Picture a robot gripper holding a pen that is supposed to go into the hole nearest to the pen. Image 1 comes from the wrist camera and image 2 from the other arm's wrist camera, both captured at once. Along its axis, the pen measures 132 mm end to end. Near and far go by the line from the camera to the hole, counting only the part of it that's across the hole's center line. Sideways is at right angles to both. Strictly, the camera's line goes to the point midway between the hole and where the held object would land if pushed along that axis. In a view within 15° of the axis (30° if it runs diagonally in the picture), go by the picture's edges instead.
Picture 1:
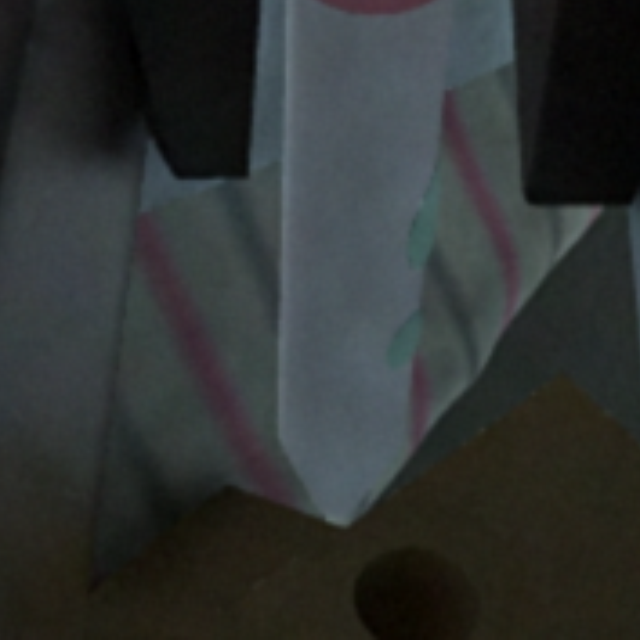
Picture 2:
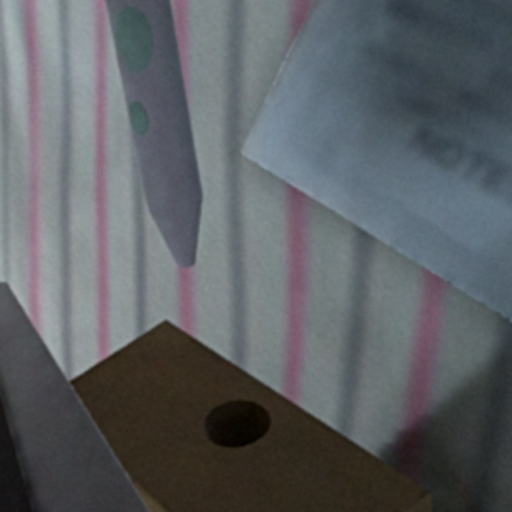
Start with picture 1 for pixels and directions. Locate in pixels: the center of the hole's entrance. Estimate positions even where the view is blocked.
(417, 601)

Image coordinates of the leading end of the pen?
(335, 502)

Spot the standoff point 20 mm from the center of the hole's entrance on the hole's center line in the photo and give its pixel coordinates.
(472, 510)

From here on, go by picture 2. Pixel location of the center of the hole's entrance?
(236, 423)

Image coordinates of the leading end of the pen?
(186, 263)

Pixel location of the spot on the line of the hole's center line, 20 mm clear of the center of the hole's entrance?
(214, 340)

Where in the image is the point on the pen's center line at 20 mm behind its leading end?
(166, 155)

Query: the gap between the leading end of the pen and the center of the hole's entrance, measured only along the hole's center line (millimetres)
27.1

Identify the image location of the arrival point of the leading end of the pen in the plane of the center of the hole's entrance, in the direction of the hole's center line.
(215, 375)

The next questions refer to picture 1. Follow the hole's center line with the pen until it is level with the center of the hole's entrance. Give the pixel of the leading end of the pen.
(275, 627)

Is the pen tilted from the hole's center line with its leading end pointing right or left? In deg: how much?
9° right

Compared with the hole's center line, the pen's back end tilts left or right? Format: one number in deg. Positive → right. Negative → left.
-9

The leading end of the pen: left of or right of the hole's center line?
Left

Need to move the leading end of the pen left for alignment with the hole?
No

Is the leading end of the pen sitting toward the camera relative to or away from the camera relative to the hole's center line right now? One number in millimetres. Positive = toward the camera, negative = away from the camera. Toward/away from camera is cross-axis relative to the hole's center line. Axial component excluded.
8.6

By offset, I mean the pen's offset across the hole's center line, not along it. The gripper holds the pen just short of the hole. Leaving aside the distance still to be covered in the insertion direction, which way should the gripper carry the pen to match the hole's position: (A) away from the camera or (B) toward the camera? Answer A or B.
A

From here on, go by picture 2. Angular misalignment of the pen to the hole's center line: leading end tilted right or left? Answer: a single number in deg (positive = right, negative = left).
-4

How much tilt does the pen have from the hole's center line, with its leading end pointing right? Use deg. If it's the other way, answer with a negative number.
-4

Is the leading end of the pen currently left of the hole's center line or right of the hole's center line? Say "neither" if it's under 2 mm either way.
neither

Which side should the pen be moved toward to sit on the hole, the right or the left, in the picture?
right
